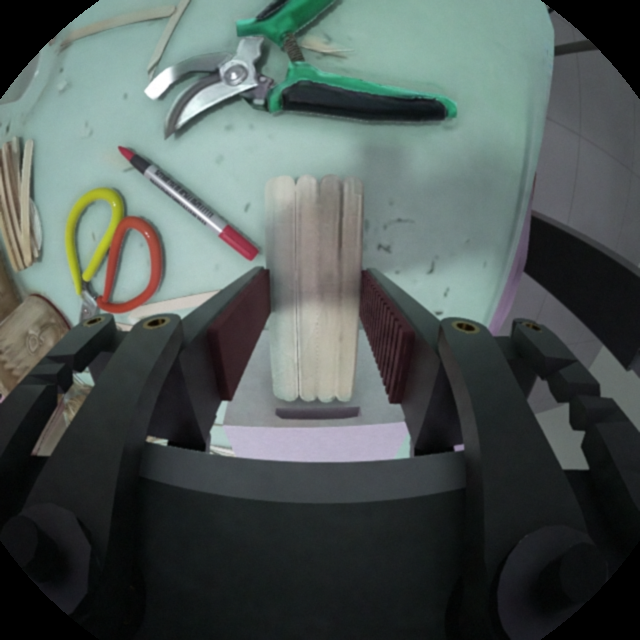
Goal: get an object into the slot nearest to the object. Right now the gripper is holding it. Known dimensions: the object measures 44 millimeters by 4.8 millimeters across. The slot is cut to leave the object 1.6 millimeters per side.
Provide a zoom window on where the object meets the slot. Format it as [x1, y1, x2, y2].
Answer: [140, 170, 470, 500]
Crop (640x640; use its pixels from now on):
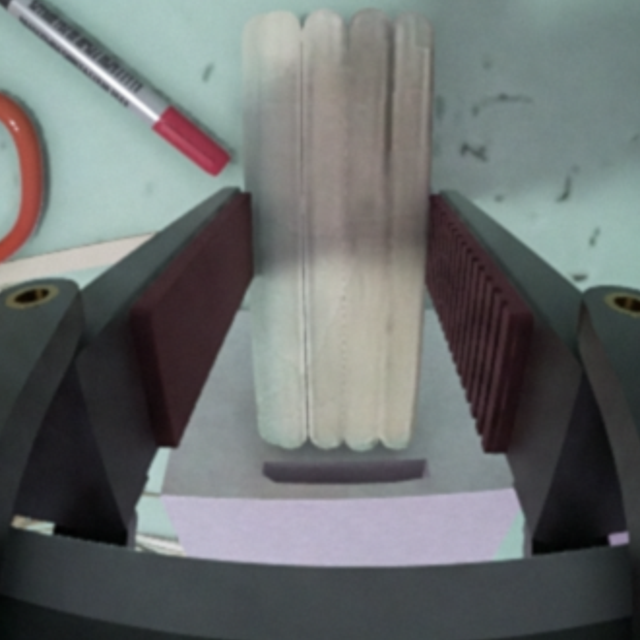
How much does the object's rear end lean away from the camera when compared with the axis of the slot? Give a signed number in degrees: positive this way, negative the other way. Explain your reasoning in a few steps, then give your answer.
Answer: If it were straight, the object would be seen about 38° from end-on
It's seen about 54° from end-on
Its rear end leans 54 - 38 = 16° away from the camera, so its leading end points toward the camera
Answer: 16
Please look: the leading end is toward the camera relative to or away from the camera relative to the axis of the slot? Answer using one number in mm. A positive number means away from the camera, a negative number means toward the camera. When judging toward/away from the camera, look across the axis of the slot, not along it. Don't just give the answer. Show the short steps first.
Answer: Leading end at (337, 445), slot at (346, 472)
Gap along the axis ≈ 3.2 mm
Pushed straight in, it lands at (336, 452)
Its miss has a component of 19.8 px away from the camera
Scale that way ≈ 2.77 px/mm
Offset = 19.8 / 2.77 = 7.1 mm
Answer: 7.1
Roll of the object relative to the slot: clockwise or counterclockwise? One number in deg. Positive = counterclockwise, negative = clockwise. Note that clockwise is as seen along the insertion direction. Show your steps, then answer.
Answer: Across its leading end, its midline runs from (266, 444) to (407, 445)
Matched to the slot, that would run from (266, 446) to (407, 443)
So it's rolled about 3° clockwise
Answer: -3
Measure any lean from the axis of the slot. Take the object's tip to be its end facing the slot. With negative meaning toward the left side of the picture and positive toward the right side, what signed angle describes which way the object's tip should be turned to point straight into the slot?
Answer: -2°
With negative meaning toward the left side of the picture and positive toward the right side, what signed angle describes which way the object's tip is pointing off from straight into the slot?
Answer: +2°
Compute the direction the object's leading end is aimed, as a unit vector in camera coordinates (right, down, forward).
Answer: [-0.01, 0.95, 0.32]
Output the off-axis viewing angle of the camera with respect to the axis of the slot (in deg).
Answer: 35
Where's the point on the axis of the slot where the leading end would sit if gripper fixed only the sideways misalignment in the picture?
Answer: (346, 466)
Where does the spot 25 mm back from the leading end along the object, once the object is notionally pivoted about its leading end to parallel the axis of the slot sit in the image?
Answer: (338, 384)
